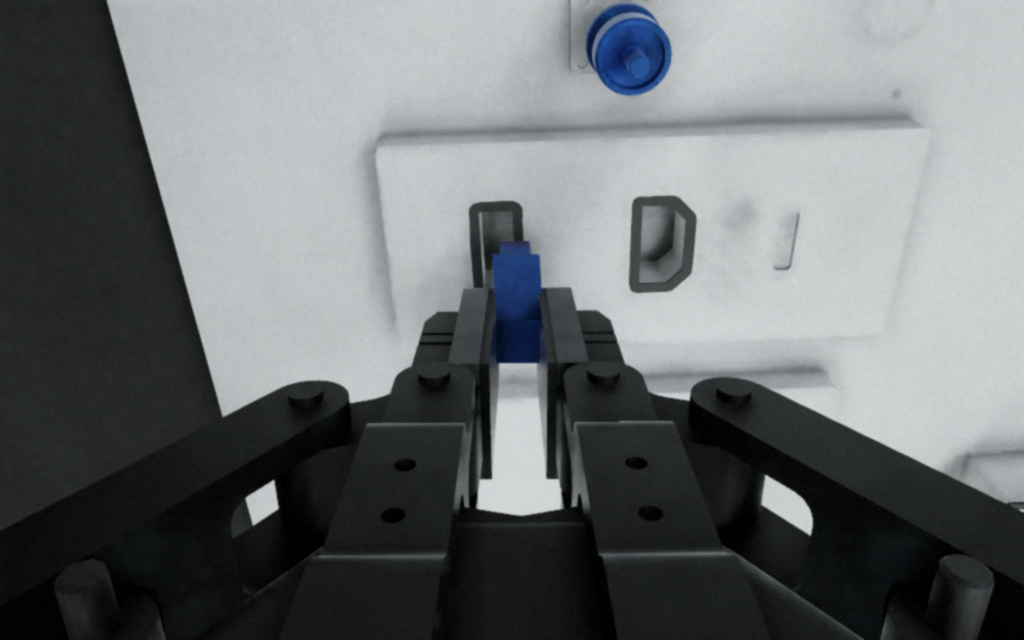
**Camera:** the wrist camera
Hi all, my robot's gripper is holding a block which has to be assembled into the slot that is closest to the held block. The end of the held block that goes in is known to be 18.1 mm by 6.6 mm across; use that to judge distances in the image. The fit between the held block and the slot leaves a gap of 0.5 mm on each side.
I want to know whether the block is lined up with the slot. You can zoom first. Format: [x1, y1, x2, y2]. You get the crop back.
[430, 180, 630, 380]
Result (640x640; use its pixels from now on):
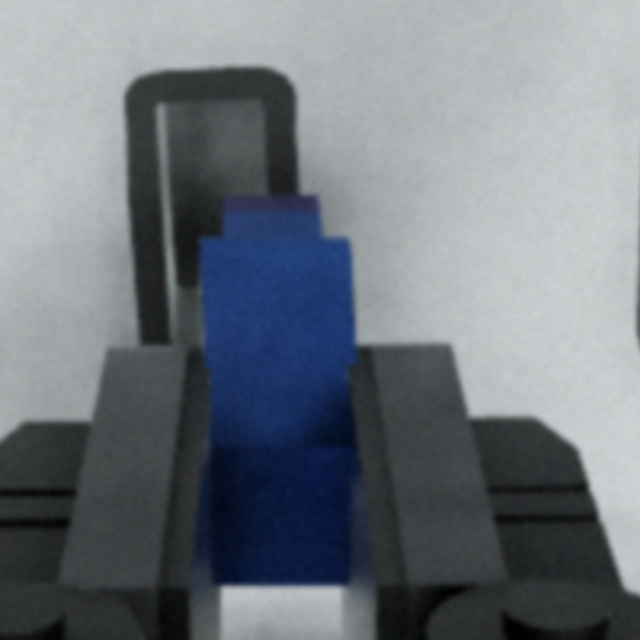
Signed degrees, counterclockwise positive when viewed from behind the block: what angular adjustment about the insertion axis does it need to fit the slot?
+2
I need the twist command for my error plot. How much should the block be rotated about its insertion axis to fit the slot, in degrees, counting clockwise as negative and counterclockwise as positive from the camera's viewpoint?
2°
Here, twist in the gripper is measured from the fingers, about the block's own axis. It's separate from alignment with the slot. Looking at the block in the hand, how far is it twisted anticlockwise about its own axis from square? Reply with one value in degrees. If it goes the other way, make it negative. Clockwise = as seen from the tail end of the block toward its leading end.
0
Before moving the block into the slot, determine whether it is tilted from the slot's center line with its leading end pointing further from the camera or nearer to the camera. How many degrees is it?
0°
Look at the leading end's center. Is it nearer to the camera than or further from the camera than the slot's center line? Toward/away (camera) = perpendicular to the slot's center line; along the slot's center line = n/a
further
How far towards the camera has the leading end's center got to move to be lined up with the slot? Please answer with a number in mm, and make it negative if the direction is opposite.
4
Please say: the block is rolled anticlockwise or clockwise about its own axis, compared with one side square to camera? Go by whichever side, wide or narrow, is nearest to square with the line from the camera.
clockwise
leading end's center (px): (270, 312)
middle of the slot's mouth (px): (216, 230)
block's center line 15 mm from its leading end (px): (276, 418)
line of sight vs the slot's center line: 25°
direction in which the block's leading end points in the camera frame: [-0.02, -0.50, 0.87]
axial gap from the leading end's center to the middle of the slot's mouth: 5 mm
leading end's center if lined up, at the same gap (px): (216, 264)
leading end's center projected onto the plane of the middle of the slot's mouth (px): (269, 278)
